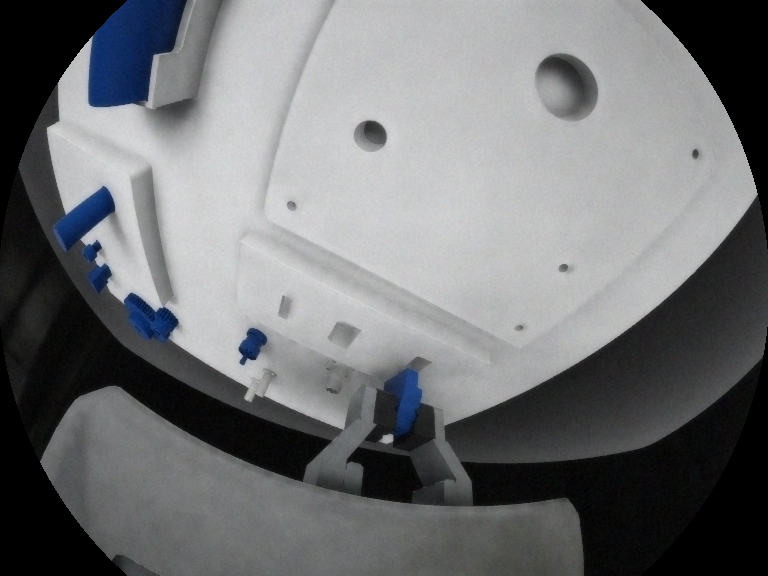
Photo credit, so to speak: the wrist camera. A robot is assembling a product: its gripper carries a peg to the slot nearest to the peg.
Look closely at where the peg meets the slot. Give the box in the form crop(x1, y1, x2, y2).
crop(320, 320, 460, 460)
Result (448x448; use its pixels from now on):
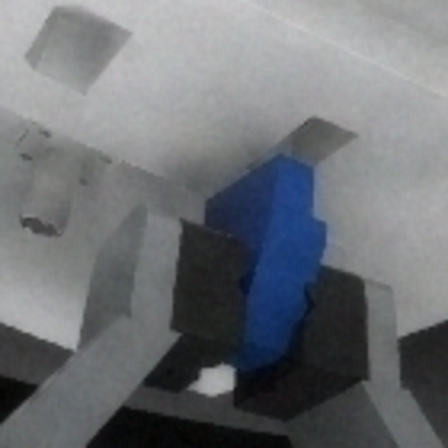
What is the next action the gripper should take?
Tilt the peg's rear end 4.8° left and 4.0° away from the camera, pivoting on its leading end. Turn it 7.2° counterclockwise, as seen from its rear end. Shift the peg 5.0 mm right and 1.9 mm away from the camera. Then push it straight in.
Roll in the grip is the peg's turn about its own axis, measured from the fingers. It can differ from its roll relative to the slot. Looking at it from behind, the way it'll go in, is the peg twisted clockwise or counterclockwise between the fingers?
clockwise
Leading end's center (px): [258, 186]
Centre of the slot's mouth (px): [299, 153]
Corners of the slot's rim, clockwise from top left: [244, 169], [313, 116], [359, 135], [286, 186]
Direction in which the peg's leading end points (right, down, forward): [0.12, -0.63, 0.77]
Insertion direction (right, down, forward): [0.20, -0.67, 0.72]
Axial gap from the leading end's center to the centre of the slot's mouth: 7.5 mm
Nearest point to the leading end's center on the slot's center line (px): [291, 197]
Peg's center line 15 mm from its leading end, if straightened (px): [239, 280]
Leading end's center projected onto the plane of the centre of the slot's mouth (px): [267, 142]
